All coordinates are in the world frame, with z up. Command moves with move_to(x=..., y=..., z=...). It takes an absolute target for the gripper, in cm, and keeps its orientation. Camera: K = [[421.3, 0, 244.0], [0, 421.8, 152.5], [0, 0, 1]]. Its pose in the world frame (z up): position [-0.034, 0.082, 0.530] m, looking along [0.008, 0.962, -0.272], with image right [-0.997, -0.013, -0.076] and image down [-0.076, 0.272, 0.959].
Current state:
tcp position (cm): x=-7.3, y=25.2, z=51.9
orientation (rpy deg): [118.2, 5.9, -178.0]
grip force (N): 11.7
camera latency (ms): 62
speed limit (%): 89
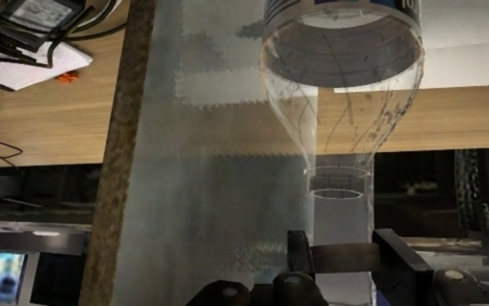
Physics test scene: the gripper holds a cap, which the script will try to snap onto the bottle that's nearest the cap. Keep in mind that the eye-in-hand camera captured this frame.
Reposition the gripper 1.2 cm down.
move_to(x=-7.3, y=25.2, z=50.7)
